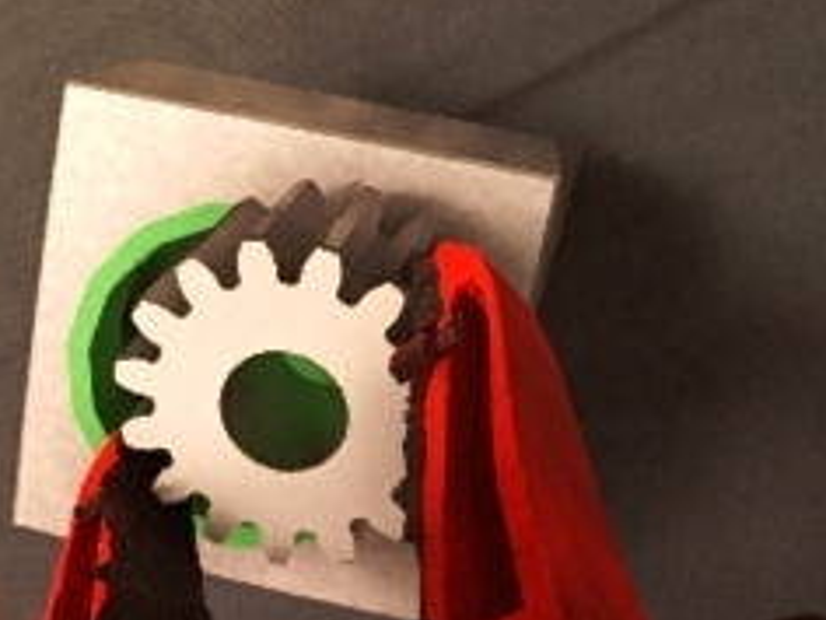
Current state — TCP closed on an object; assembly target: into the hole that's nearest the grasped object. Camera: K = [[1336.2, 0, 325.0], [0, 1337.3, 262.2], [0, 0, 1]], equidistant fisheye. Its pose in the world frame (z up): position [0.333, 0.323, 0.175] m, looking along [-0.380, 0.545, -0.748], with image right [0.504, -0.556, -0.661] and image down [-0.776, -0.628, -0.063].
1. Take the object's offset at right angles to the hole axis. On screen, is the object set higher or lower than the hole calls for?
higher
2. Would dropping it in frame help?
Yes
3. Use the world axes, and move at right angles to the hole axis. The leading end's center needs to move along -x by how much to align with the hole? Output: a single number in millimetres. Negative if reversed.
14
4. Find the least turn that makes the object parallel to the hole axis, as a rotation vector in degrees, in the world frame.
[0, 6, 4]
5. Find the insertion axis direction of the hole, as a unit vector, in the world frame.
[-0.12, 0.58, -0.81]
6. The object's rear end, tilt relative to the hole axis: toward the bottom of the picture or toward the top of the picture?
down
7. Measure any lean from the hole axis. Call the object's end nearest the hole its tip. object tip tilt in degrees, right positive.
4
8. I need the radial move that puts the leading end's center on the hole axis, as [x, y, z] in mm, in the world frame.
[-14.3, 4.4, 5.3]
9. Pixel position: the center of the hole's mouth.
[239, 382]
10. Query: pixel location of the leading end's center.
[330, 332]
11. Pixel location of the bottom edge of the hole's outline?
[242, 527]
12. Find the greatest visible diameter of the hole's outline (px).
316
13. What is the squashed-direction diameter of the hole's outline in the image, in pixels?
290
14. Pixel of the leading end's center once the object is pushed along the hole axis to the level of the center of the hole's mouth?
[334, 325]
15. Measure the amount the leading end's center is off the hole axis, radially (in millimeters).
16
